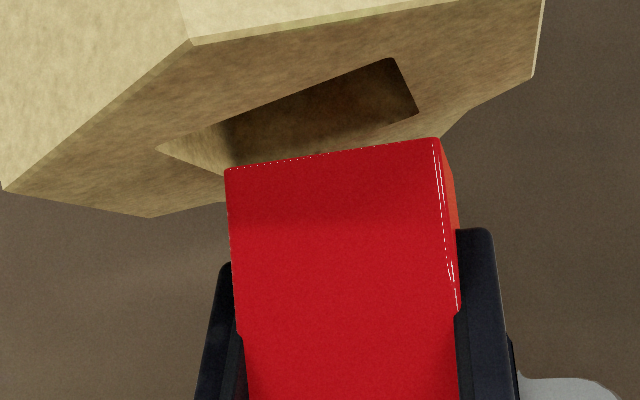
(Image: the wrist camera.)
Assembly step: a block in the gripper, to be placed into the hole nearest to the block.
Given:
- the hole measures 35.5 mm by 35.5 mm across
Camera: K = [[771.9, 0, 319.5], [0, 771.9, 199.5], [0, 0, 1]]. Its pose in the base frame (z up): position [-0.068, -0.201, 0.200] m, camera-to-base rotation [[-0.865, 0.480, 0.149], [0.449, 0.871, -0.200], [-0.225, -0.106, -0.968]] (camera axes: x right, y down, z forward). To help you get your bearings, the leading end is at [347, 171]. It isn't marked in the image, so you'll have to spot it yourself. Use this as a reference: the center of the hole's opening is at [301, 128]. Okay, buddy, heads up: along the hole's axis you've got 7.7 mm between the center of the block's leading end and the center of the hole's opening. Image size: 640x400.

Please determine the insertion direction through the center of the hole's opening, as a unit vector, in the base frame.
[-0.17, -0.99, 0.00]
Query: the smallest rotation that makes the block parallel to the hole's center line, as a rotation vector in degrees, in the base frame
[-2, 0, 11]
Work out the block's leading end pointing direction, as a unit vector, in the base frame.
[-0.36, -0.93, -0.03]
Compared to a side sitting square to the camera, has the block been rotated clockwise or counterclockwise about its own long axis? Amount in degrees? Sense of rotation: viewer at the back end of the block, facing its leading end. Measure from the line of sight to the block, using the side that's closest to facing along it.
counterclockwise, 10°
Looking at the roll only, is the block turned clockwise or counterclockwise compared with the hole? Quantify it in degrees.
0°
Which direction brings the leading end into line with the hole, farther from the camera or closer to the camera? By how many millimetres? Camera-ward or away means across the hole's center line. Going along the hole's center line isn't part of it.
closer, 5.2 mm
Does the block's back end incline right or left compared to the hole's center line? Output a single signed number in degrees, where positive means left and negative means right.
12
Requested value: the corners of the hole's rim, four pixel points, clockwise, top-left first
[150, 148], [392, 55], [420, 113], [236, 181]
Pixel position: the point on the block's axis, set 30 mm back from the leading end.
[368, 360]
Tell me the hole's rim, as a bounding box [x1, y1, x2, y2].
[150, 55, 420, 181]
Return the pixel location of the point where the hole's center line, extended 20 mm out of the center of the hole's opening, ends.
[340, 250]
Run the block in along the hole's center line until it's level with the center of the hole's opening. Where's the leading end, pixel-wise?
[333, 127]
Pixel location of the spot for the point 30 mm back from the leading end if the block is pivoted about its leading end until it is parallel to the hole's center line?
[407, 352]
